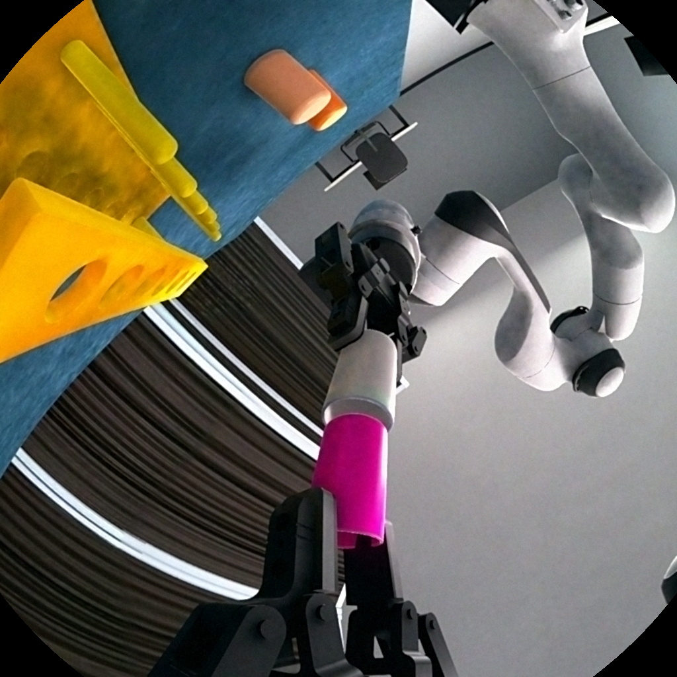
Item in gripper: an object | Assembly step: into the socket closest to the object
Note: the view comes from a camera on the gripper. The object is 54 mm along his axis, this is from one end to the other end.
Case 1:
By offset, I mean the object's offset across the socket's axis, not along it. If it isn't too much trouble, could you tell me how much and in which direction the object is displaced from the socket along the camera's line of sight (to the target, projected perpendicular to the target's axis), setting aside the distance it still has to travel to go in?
1.6 mm toward the camera

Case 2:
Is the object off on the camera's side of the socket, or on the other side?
the camera's side

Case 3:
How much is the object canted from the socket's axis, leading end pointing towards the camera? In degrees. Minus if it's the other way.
0.2

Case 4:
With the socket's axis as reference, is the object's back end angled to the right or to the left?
Right
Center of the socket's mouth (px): (357, 421)
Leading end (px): (356, 428)
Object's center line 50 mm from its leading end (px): (346, 530)
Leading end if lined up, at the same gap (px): (355, 430)
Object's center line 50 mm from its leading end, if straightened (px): (337, 529)
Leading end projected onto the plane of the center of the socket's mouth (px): (357, 419)
